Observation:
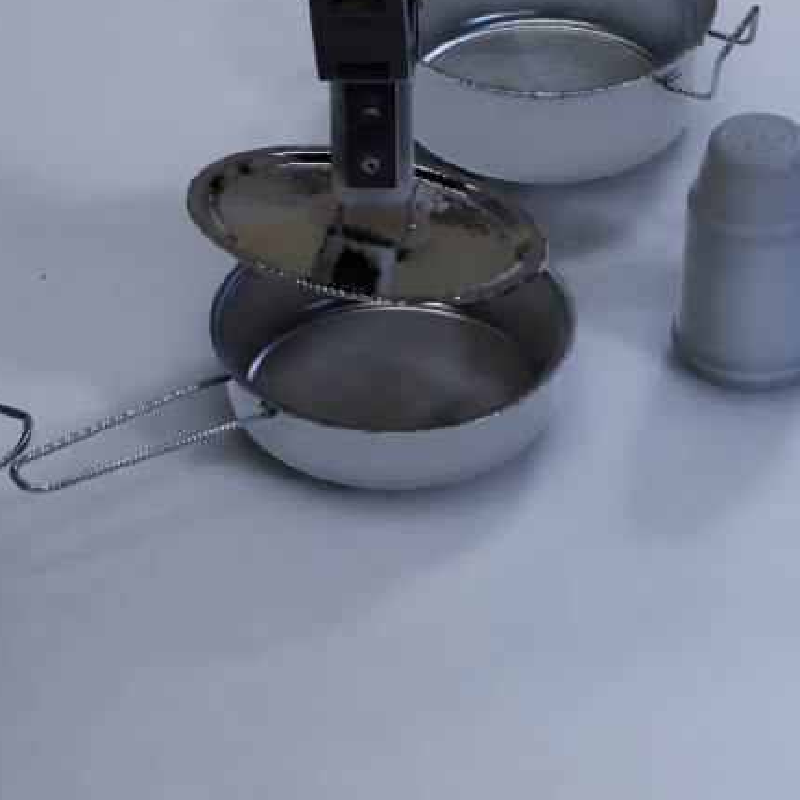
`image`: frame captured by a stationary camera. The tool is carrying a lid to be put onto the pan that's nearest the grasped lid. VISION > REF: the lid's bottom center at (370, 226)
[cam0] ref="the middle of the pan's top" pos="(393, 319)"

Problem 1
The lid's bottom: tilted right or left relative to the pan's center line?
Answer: left
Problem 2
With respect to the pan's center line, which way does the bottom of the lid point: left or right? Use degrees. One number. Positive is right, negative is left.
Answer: -9
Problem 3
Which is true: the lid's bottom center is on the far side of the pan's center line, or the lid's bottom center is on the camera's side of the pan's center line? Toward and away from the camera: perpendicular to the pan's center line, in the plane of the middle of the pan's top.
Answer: far side
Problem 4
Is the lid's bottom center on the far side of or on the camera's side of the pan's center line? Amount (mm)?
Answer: far side, 13 mm
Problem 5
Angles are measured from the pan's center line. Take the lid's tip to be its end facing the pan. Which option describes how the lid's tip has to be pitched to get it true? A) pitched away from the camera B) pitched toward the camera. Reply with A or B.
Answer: A
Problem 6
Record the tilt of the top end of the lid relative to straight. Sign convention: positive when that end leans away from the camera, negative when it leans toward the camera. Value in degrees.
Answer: 12°
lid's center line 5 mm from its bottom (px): (373, 209)
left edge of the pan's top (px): (207, 321)
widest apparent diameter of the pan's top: 370 px
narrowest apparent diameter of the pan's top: 220 px
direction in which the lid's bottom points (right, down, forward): [-0.19, 0.90, 0.39]
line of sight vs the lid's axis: 66°
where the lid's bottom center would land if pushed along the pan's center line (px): (371, 290)
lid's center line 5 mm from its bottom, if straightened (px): (370, 211)
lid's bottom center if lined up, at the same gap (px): (393, 255)
